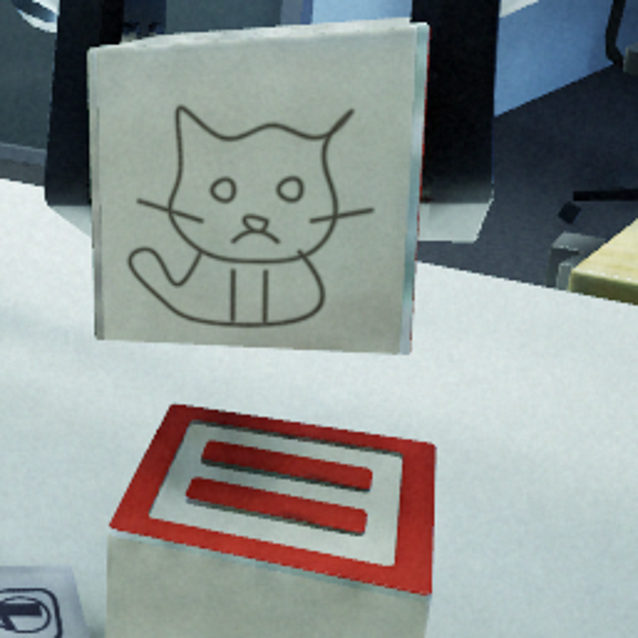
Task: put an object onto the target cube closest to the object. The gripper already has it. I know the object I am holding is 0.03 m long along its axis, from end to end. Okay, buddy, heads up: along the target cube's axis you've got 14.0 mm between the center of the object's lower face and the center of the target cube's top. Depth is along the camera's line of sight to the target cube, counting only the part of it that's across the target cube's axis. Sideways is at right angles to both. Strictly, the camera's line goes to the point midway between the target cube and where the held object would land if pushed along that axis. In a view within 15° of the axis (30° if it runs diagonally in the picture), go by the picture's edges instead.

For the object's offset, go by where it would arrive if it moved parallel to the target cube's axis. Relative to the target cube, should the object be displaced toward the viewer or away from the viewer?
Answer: Toward the viewer

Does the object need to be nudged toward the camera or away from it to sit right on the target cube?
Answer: Toward it

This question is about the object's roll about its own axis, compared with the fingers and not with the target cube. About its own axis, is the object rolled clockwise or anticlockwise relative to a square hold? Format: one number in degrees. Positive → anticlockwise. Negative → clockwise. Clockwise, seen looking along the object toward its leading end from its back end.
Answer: +1

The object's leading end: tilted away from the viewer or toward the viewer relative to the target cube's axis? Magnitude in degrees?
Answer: 5° toward

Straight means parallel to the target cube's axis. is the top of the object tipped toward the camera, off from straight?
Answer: no

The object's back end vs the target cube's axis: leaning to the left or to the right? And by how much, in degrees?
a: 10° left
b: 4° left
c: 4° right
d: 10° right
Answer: b

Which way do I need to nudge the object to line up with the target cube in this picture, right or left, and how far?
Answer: Right, 3.7 mm

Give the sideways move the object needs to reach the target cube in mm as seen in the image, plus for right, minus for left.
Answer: +3.7 mm

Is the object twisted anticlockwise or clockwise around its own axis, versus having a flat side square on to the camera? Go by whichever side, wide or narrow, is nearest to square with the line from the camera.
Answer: clockwise
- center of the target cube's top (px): [280, 480]
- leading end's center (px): [258, 309]
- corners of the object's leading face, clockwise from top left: [148, 274], [406, 279], [411, 357], [94, 341]
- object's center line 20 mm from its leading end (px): [261, 128]
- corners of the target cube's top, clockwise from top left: [169, 399], [438, 439], [434, 594], [104, 525]
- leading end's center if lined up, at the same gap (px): [291, 359]
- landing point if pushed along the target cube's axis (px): [249, 420]
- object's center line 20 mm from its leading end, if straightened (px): [273, 131]
